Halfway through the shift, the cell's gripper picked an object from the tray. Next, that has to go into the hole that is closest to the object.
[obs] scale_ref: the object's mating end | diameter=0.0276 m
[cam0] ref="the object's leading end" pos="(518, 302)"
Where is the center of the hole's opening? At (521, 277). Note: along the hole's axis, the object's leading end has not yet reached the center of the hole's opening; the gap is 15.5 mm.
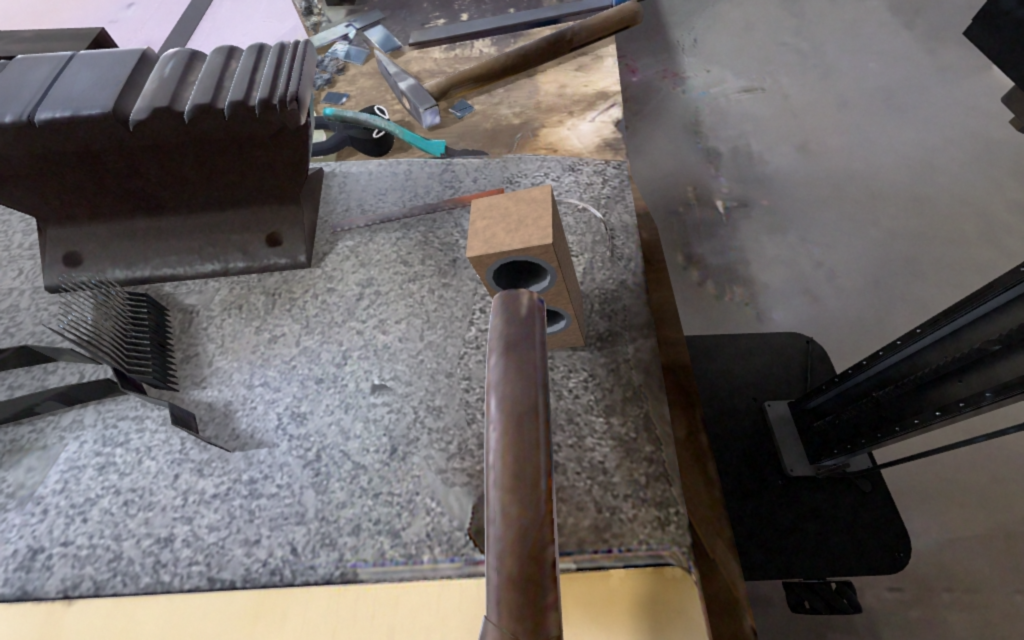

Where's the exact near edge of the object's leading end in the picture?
(518, 287)
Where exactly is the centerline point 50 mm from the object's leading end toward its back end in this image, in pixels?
(517, 402)
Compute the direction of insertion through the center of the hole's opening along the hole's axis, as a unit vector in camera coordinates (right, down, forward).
[0.03, -0.86, 0.50]
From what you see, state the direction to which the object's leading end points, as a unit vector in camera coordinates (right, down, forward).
[0.02, -0.87, 0.50]
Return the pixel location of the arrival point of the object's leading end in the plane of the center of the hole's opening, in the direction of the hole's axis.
(519, 276)
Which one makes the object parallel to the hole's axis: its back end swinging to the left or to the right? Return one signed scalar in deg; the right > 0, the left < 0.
-1
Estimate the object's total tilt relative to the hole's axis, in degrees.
1°
